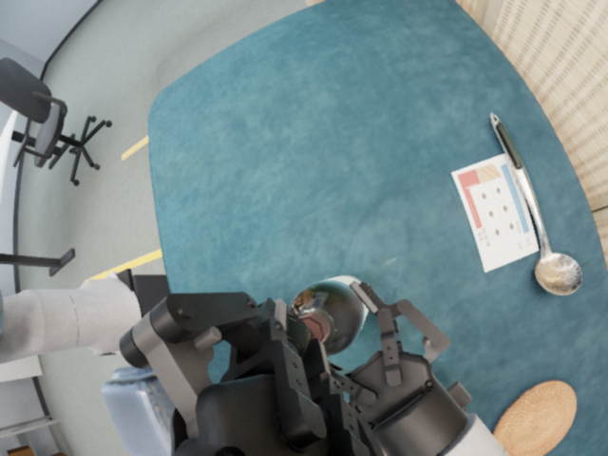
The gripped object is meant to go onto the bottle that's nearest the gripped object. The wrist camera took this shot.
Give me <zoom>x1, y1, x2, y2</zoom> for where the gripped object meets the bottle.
<zoom>240, 260, 340, 360</zoom>
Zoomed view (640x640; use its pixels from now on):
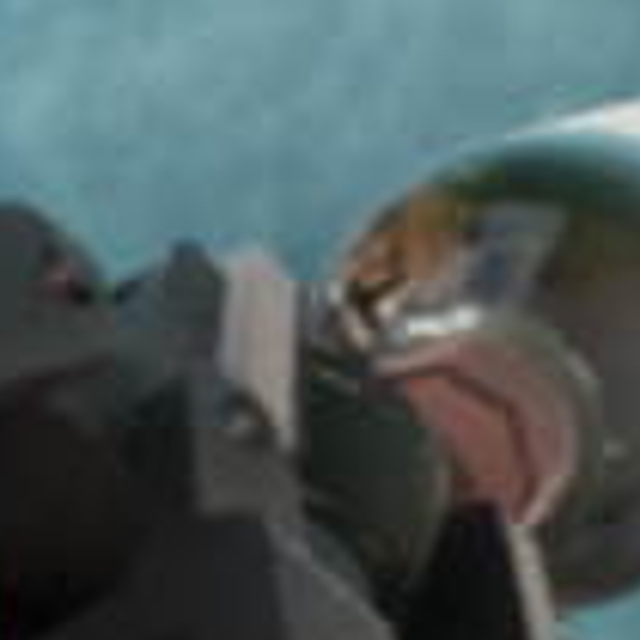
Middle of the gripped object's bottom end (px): (302, 454)
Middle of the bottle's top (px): (426, 471)
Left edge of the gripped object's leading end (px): (164, 444)
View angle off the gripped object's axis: 44.6°
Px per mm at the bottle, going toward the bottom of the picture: 8.9
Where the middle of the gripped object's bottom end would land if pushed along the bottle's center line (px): (357, 421)
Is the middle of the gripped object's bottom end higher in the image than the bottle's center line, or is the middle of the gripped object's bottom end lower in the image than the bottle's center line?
Higher
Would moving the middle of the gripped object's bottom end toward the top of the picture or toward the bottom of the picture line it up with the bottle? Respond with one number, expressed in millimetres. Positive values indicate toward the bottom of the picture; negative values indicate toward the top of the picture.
5
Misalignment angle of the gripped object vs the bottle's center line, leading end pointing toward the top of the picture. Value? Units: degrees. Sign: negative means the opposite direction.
27.2
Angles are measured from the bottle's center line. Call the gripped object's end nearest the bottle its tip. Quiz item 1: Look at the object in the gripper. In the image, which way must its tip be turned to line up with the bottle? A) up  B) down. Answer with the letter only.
B
